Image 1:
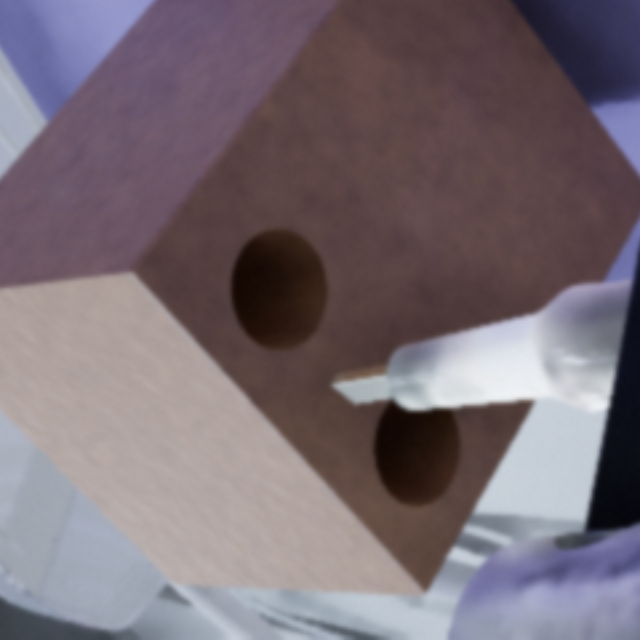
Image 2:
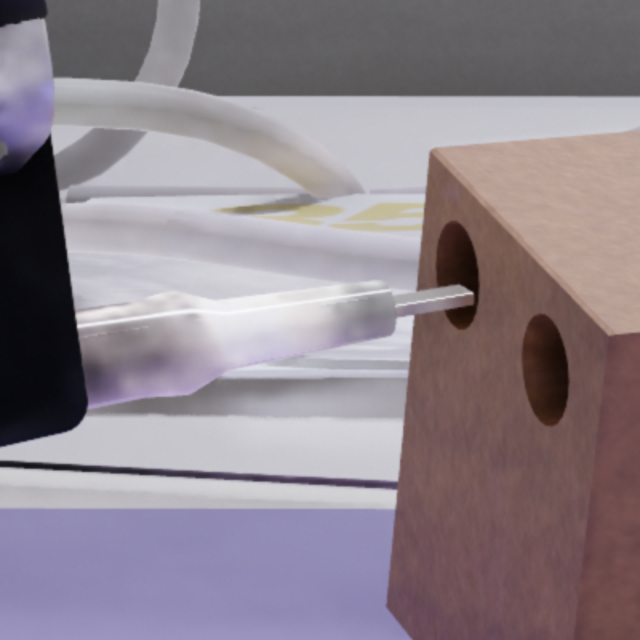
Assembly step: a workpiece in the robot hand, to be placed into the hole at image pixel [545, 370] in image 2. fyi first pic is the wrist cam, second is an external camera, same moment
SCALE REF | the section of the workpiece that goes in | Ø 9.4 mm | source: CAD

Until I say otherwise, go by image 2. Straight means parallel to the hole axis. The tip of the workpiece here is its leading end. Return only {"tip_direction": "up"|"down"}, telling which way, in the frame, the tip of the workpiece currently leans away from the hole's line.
{"tip_direction": "up"}

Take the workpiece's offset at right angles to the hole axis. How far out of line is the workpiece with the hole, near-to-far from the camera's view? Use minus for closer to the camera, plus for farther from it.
+5.0 mm

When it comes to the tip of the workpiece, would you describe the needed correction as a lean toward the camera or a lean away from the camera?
Toward

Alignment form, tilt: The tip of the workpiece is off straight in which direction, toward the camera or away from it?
The tip is off straight by 2° away from the camera.

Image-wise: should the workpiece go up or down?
Down

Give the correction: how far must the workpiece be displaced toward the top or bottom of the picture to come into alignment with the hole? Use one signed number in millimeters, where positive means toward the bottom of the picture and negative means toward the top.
+7.5 mm
